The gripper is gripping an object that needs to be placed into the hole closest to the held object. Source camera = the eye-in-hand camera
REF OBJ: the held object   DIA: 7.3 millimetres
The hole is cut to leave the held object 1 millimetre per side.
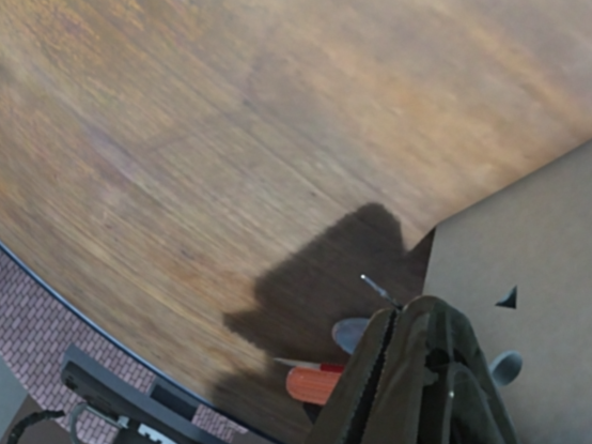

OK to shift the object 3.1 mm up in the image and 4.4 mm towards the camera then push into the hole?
Not yet. That move goes the wrong way. Tilt the object's rear end 6° away from the camera, pivoting on its leading end. Shift the object 3.1 mm up in the image and 4.4 mm away from the camera. Then slide it straight in.
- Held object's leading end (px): [443, 341]
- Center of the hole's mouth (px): [505, 368]
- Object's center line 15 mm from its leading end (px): [394, 302]
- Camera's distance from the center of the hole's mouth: 11.5 cm
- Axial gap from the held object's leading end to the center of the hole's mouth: 21.8 mm
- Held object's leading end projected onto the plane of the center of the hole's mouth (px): [507, 387]
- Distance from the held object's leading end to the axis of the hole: 5.4 mm
